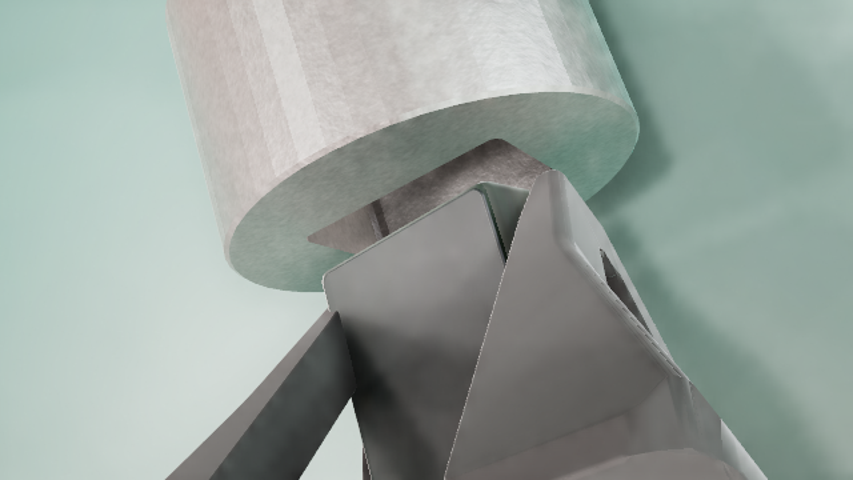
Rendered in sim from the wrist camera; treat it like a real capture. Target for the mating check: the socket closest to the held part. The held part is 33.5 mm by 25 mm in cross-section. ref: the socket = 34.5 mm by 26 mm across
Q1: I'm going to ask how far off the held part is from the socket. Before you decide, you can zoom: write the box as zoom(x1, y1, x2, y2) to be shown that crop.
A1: zoom(170, 0, 650, 480)
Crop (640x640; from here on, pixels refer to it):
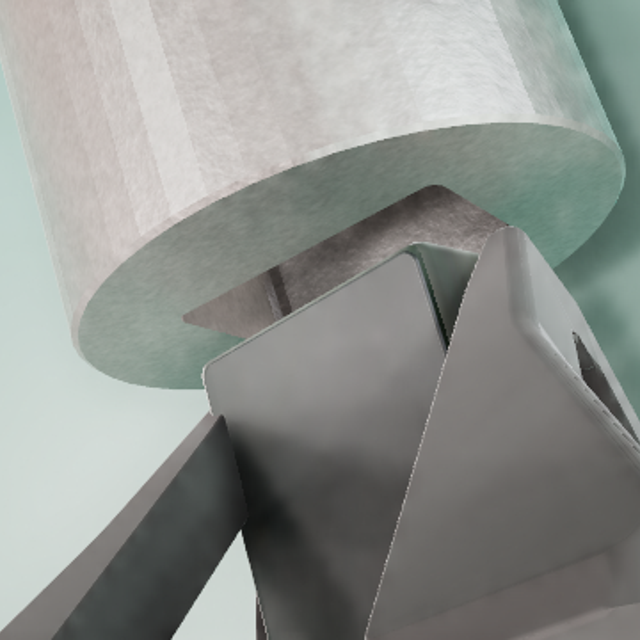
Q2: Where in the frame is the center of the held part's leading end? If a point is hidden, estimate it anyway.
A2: (369, 312)
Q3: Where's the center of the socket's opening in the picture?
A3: (355, 276)
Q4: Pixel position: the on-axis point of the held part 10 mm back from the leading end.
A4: (394, 394)
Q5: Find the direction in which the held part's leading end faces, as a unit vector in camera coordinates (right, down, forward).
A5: [-0.27, -0.91, 0.32]
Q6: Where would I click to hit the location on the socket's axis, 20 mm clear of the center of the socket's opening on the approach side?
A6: (409, 435)
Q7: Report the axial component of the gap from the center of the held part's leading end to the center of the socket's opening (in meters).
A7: 0.0057 m
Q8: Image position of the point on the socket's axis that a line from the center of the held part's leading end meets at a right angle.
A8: (370, 320)
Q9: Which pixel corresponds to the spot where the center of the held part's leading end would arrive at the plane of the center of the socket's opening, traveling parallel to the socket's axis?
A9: (354, 268)
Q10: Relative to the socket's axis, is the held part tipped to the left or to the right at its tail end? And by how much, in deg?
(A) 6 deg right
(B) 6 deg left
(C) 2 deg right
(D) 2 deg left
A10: D
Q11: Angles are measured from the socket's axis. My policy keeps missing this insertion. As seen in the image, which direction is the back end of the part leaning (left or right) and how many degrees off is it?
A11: Left, 2 degrees
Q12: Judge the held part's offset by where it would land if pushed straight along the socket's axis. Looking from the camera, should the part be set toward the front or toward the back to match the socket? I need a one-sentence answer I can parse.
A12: It should be set toward the back.
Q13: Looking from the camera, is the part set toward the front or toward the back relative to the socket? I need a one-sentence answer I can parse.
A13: It is set toward the front.
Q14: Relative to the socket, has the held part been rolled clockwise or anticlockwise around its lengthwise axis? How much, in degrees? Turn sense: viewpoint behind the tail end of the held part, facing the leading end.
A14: Anticlockwise, 12 deg
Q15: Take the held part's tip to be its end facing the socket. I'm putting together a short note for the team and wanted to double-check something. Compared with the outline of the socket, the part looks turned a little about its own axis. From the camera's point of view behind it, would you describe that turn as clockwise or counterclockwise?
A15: Counterclockwise
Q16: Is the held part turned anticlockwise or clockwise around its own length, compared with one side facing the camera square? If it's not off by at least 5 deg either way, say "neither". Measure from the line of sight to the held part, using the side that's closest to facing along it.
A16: Anticlockwise
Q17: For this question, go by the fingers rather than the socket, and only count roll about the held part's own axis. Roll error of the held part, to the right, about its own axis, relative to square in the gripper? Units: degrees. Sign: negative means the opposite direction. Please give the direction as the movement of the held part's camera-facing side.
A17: -11
